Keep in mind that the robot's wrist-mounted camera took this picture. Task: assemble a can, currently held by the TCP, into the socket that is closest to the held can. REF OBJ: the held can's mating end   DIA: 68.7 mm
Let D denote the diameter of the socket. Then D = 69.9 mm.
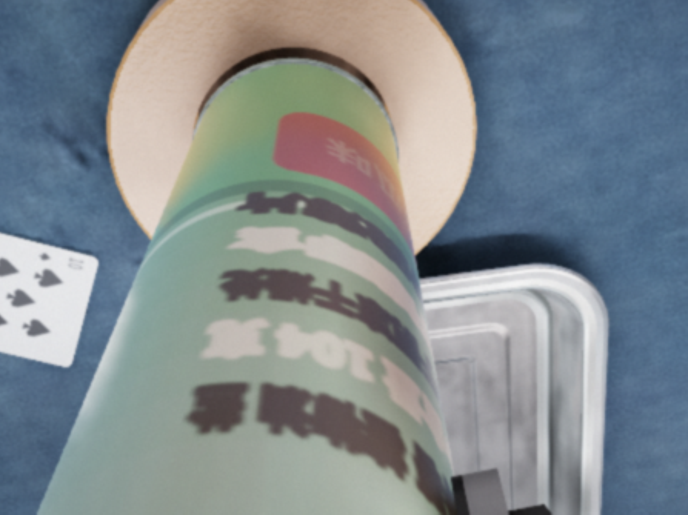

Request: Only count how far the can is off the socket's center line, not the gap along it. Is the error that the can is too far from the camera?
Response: No
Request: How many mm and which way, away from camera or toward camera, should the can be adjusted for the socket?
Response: 1 mm away from the camera.
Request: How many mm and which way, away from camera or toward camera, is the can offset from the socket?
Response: 1 mm toward the camera.
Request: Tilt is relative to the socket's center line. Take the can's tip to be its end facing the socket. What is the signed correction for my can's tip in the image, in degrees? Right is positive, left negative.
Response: -3°
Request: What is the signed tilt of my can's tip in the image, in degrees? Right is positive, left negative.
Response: 3°
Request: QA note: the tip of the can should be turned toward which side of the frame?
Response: Left
